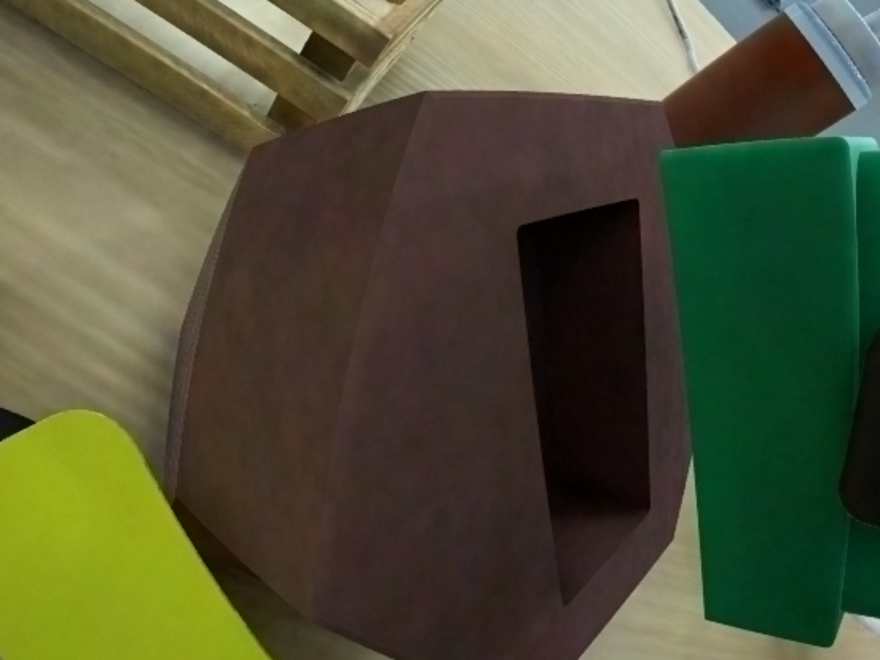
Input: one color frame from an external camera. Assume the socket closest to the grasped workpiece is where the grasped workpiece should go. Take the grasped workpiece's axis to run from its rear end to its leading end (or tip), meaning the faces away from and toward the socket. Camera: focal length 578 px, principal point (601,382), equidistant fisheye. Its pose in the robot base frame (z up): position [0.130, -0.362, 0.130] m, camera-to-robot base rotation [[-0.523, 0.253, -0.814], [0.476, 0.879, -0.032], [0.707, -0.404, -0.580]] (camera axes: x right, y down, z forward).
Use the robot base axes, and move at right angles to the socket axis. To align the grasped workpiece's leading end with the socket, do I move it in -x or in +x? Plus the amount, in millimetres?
-x, 4.0 mm

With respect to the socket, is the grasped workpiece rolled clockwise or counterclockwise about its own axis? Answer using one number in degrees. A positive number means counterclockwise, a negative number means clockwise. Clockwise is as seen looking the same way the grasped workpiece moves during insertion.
+1

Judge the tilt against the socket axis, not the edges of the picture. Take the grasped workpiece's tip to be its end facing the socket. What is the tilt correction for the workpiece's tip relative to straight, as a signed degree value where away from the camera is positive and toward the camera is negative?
-3°

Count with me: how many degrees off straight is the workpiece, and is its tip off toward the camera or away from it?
3 degrees, away from the camera.

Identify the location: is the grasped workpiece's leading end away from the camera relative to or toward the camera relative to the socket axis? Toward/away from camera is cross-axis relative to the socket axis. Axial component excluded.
Toward

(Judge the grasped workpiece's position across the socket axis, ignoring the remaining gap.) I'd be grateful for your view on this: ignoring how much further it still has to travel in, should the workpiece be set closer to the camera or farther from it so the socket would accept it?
farther

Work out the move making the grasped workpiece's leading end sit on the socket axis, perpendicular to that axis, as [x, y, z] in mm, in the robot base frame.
[-4.0, 7.8, -5.3]

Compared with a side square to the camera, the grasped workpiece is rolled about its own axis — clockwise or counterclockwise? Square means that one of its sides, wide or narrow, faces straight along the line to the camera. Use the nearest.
Counterclockwise

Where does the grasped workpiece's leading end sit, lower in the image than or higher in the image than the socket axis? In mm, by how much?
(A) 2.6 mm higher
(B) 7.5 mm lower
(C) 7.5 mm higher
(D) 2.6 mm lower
C

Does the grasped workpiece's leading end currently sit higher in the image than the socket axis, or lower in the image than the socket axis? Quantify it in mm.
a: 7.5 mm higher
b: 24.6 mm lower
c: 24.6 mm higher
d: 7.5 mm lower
a

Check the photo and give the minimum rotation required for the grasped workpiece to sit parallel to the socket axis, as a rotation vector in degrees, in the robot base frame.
[-5, -1, 1]

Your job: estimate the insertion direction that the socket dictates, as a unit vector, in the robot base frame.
[0.00, -0.56, -0.83]

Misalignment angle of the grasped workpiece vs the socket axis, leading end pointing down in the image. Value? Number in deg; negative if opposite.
+4

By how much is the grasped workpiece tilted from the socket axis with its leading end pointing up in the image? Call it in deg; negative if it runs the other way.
-4
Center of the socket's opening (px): (600,406)
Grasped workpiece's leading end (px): (735,380)
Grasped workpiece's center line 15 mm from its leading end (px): (843,389)
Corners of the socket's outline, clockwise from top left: (515,226), (638,197), (650,511), (563,609)
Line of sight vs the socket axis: 61 degrees
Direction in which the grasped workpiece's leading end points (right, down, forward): [-0.84, -0.08, 0.54]
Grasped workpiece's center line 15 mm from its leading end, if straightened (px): (842,398)
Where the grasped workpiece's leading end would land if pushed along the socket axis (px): (587,356)
